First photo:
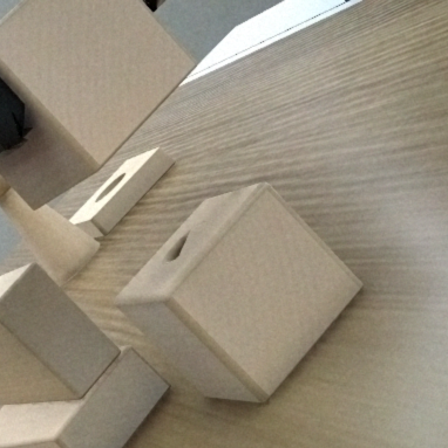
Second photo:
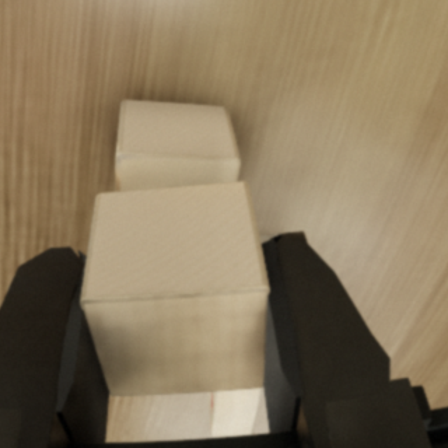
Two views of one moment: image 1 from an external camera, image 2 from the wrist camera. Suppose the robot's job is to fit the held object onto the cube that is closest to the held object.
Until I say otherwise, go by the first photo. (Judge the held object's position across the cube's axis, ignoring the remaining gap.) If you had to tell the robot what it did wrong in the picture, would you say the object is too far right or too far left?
I'd say it's too far right.
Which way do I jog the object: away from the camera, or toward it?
away
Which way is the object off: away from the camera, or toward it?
toward
